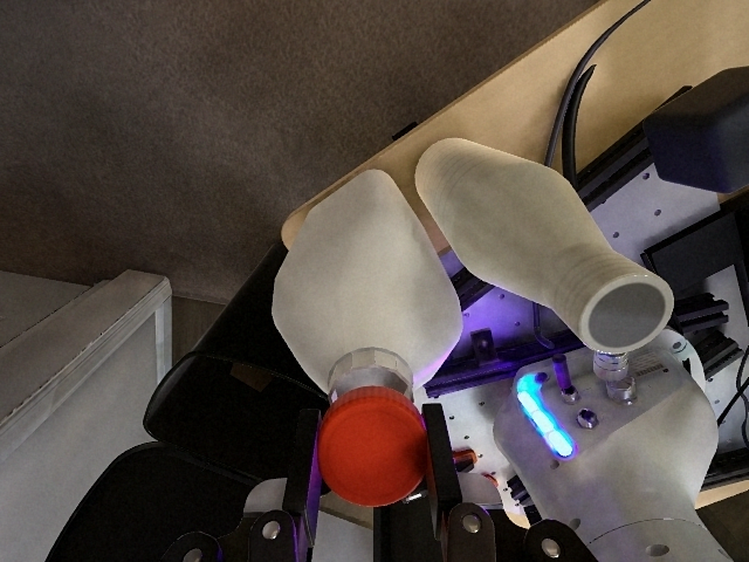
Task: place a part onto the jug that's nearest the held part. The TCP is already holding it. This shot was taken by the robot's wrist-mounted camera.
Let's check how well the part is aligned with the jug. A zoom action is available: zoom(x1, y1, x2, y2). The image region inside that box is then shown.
zoom(270, 330, 440, 500)
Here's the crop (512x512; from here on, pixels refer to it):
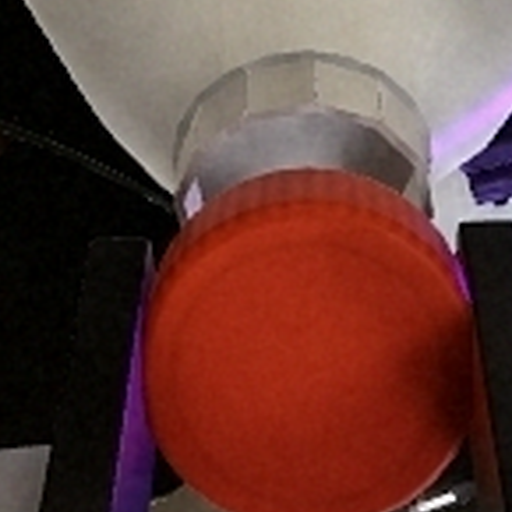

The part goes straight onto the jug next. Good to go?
No. Tilt the part's tail end 20 degrees away from the viewer, pivoting on its leading end. Shift the part 6.9 mm toward the viewer. Then slide it straight on.

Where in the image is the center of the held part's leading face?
x=309, y=317

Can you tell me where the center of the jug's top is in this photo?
x=305, y=209

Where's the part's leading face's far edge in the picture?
x=311, y=467

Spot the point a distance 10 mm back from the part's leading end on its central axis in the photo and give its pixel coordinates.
x=309, y=360

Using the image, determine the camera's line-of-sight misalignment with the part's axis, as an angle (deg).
28 degrees

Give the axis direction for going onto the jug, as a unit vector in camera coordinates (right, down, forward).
[-0.02, -0.42, 0.91]

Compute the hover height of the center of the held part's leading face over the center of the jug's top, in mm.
11.5 mm

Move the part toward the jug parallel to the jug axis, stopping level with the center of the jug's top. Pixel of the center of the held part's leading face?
x=307, y=248

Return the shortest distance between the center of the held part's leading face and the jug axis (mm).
6.9 mm
